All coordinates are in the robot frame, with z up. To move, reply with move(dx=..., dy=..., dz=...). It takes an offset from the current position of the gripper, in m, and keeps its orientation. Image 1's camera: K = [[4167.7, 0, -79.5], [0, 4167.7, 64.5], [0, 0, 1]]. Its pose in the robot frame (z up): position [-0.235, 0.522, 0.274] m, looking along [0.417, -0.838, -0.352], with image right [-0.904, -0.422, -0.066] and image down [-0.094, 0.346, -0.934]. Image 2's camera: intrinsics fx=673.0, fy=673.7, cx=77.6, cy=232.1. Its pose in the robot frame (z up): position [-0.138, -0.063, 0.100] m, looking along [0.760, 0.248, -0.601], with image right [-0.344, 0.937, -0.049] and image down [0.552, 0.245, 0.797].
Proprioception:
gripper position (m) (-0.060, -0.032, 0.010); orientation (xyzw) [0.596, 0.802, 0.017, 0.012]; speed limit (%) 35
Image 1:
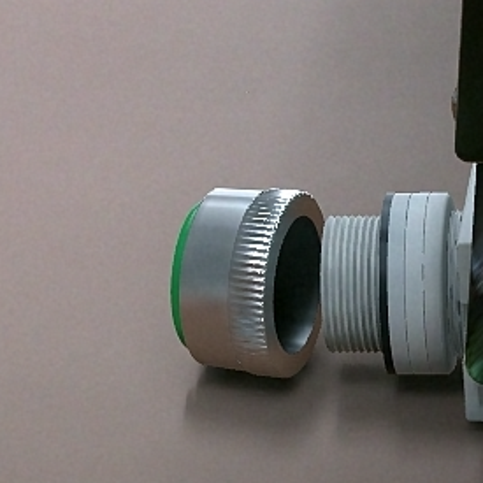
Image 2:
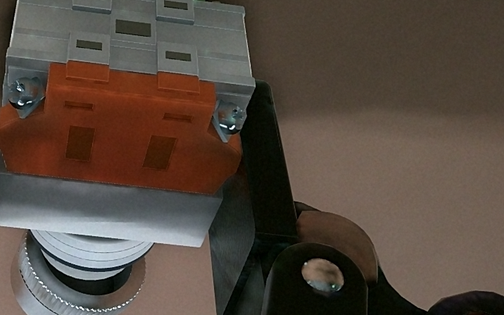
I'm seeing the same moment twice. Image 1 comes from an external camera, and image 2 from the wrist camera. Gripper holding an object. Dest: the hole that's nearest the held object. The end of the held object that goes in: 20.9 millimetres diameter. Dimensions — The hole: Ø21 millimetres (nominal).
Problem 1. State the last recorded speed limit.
35%
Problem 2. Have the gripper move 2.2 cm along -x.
move(dx=-0.022, dy=0.000, dz=0.000)
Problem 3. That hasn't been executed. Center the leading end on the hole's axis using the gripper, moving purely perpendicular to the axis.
move(dx=0.000, dy=0.002, dz=0.000)
